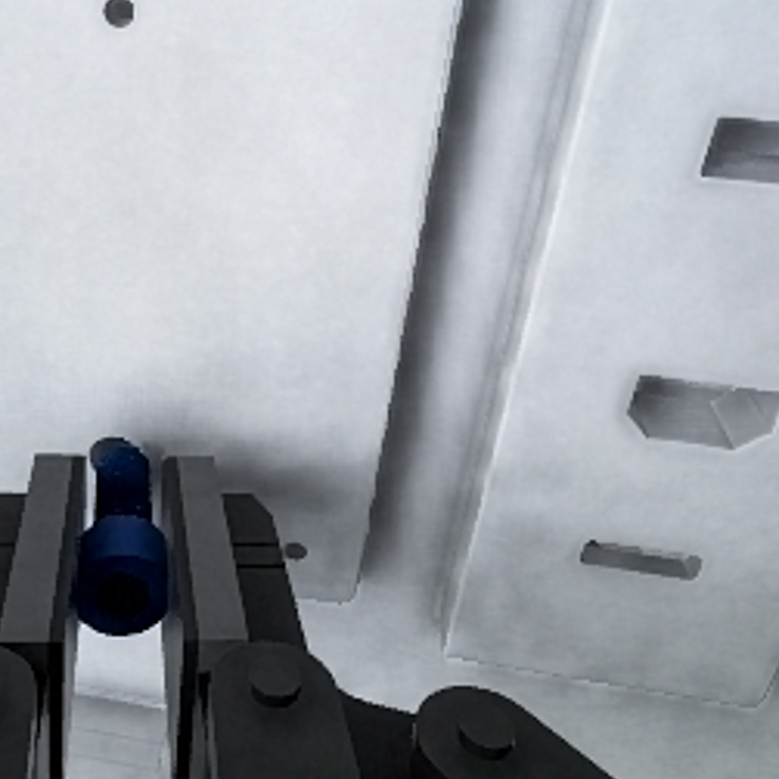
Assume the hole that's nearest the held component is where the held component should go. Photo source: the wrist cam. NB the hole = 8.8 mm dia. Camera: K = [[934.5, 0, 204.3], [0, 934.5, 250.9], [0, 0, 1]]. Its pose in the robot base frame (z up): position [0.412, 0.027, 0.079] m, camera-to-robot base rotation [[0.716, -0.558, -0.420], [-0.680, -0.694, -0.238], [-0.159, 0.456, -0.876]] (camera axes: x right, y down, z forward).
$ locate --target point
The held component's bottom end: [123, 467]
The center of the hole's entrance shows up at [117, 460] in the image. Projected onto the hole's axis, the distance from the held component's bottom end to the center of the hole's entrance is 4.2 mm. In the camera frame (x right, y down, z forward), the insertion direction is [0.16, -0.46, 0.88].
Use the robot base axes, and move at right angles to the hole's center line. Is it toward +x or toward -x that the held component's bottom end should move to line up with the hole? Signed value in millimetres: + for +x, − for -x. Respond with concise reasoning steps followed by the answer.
Move to the right ≈ -1.3 mm, along [0.48, -0.88, 0.00]
Move away from the viewer ≈ 2.9 mm, along [-0.88, -0.48, 0.00]
x: -1.3 × 0.48 + 2.9 × -0.88 = -3.2 mm
Answer: -3.2

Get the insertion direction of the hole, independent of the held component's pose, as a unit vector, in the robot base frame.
[0.00, 0.00, -1.00]

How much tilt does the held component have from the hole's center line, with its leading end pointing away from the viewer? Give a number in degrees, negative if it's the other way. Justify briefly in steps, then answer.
Leading end at [123, 467]
20 mm back along its center line: [122, 553]
If it were straight, that would be at [87, 568]
The difference has a component of 21.2 px toward the viewer
At about 5.41 px/mm, that's 21.2 / 5.41 = 3.9 mm
Its tail end leans asin(3.9 / 20) = 11° that way, so its leading end points away from the viewer
Answer: +11

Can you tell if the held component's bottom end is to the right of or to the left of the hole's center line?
Right

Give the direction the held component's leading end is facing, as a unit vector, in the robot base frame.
[-0.26, 0.06, -0.96]

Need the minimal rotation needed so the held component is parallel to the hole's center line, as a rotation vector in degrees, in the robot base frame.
[-4, -15, 0]

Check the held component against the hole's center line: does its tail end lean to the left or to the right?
Right

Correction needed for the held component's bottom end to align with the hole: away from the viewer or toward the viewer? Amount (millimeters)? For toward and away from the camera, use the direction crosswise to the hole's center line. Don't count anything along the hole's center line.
Away, 2.9 mm

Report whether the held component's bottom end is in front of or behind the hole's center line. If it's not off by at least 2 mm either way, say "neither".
In front

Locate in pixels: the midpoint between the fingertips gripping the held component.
[122, 544]

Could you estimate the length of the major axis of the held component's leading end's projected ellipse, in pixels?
54 px

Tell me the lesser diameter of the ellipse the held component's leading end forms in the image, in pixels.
46 px

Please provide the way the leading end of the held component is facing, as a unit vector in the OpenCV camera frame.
[-0.08, -0.34, 0.94]

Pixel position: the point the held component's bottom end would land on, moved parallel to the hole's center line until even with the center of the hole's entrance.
[130, 450]

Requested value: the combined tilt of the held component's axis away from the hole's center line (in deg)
15°
